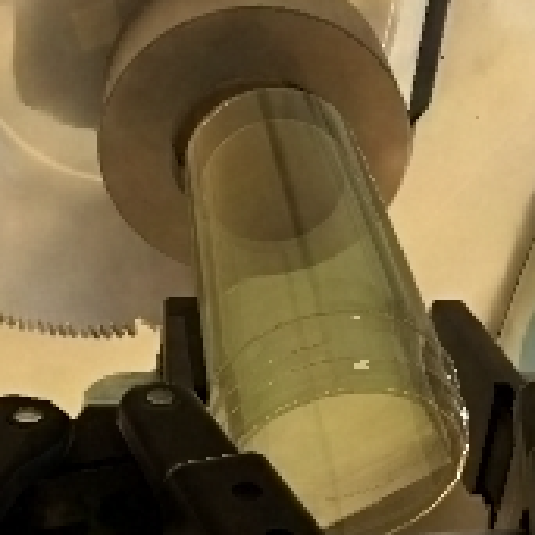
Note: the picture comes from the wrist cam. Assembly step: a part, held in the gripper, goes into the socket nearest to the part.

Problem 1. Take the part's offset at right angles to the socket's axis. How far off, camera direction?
2 mm too close to the camera.
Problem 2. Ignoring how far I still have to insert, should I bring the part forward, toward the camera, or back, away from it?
I should bring it back.
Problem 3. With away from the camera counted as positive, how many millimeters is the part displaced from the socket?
-2 mm
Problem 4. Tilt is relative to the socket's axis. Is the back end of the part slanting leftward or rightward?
It slants rightward.
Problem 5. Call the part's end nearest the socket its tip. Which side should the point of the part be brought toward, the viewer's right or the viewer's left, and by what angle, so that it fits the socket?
The viewer's right, 4°
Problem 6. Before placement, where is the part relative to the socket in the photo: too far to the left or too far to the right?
It's too far to the right.
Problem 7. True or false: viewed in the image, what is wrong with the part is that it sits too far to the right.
True
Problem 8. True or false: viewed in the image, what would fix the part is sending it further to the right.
False
